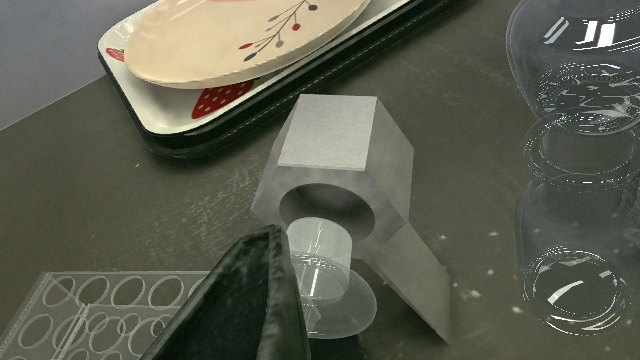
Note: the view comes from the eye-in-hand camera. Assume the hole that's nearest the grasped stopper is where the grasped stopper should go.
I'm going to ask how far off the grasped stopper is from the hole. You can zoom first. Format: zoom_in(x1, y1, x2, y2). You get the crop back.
zoom_in(260, 160, 440, 340)
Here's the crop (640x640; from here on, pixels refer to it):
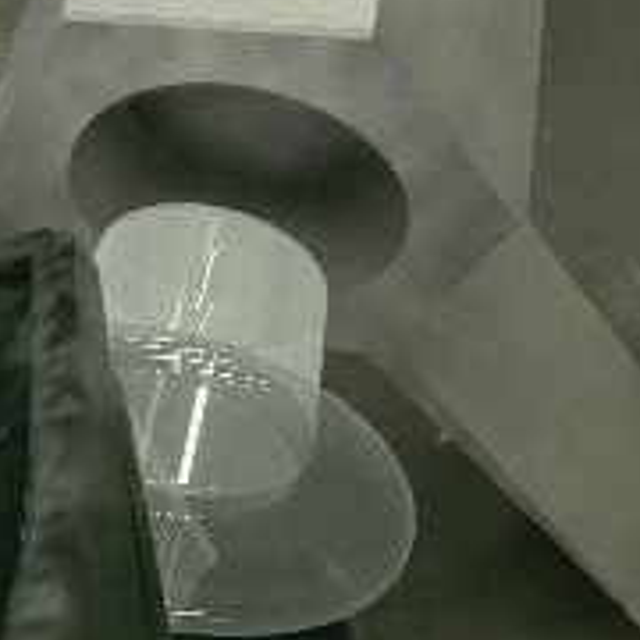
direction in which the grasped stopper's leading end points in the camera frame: [0.19, -0.71, 0.68]
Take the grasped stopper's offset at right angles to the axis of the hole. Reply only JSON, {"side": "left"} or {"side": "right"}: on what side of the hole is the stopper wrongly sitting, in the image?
{"side": "left"}
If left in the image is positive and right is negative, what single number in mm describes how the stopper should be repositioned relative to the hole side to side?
-1 mm
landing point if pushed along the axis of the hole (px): [212, 270]
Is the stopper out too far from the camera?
Yes
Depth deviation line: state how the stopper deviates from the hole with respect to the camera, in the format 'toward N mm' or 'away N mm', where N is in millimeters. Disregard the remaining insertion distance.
away 10 mm
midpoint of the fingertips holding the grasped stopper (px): [47, 488]
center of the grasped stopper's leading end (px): [210, 280]
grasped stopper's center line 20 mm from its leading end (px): [160, 487]
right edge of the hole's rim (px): [405, 238]
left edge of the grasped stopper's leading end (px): [94, 252]
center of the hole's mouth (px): [236, 201]
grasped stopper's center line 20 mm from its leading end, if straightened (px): [163, 489]
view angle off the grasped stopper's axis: 54 deg
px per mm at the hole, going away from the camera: 7.7
